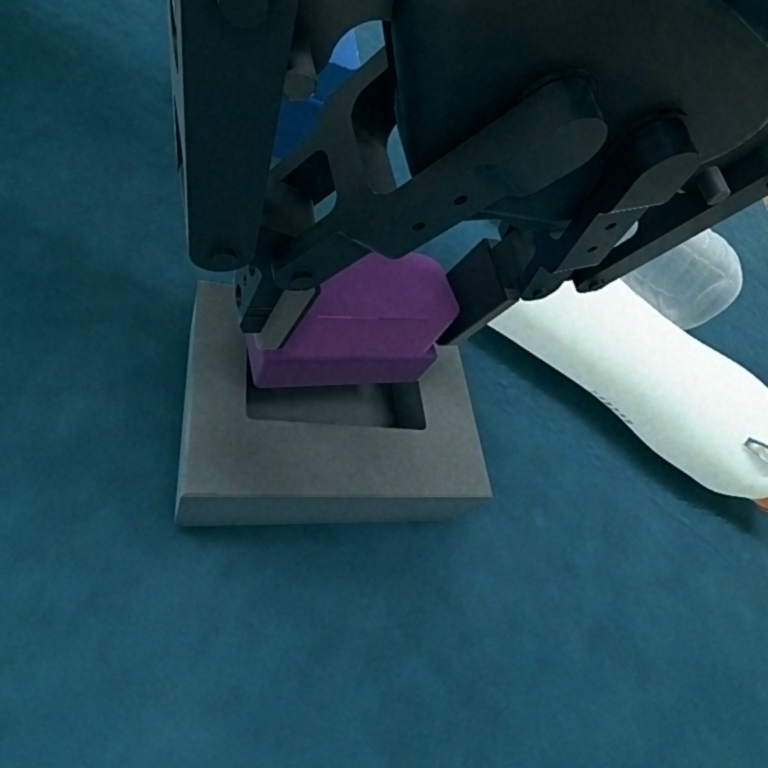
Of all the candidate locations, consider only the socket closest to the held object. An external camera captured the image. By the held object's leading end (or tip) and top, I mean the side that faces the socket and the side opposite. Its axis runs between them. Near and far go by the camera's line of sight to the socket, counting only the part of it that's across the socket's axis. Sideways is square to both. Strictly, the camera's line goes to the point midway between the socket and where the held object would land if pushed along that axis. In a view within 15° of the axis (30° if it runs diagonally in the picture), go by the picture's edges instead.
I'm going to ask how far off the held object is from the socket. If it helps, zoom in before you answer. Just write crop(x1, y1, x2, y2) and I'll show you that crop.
crop(170, 250, 470, 550)
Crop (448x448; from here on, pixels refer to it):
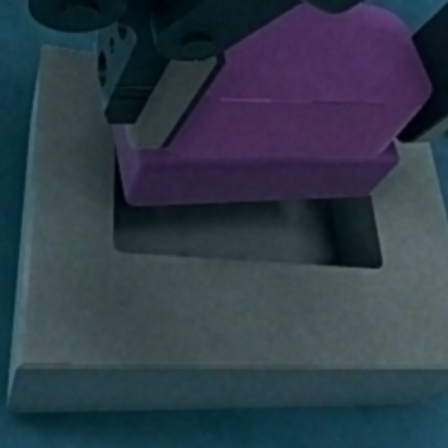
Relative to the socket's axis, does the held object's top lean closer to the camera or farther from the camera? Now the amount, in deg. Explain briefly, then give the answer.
Leading end at (245, 145)
30 mm back along its center line: (290, 71)
If it were straight, that would be at (288, 72)
The difference has a component of 1.5 px farther from the camera
At about 3.18 px/mm, that's 1.5 / 3.18 = 0.5 mm
Its top leans asin(0.5 / 30) = 1° that way, so its leading end points closer to the camera
=> 1° farther
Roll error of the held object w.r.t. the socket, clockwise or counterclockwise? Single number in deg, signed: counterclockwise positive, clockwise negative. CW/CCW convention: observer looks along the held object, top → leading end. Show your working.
Across its leading end, its midline runs from (115, 146) to (354, 145)
Matched to the socket, that would run from (113, 127) to (358, 161)
So it's rolled about 9° counterclockwise
=> 9
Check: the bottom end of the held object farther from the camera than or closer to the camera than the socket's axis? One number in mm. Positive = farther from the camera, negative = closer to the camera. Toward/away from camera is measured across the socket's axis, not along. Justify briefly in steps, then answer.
Leading end at (245, 145), socket at (253, 197)
Gap along the axis ≈ 3.4 mm
Pushed straight in, it lands at (241, 153)
Its miss has a component of 31.0 px farther from the camera
Scale that way ≈ 3.15 px/mm
Offset = 31.0 / 3.15 = 9.8 mm
=> 9.8
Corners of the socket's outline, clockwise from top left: (115, 120), (363, 154), (384, 269), (112, 252)
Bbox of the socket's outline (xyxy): [112, 120, 384, 269]
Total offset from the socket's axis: 13.1 mm
